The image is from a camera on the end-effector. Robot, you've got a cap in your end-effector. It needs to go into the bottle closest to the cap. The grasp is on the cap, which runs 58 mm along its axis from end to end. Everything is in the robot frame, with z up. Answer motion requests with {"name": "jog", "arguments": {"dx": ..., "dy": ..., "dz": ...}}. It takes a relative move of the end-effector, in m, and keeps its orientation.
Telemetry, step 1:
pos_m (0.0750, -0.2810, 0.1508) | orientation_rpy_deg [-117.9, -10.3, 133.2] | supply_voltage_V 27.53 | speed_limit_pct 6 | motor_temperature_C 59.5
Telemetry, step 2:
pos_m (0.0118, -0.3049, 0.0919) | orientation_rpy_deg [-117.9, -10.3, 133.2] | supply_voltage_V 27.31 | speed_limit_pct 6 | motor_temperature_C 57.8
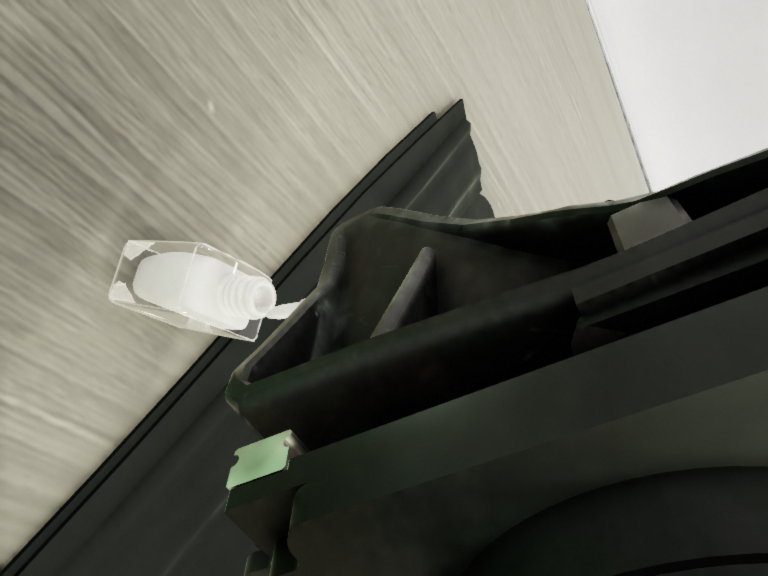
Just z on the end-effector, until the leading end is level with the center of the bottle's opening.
{"name": "jog", "arguments": {"dx": 0.0000, "dy": 0.0000, "dz": -0.0043}}

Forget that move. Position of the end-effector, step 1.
(0.0750, -0.2810, 0.1508)
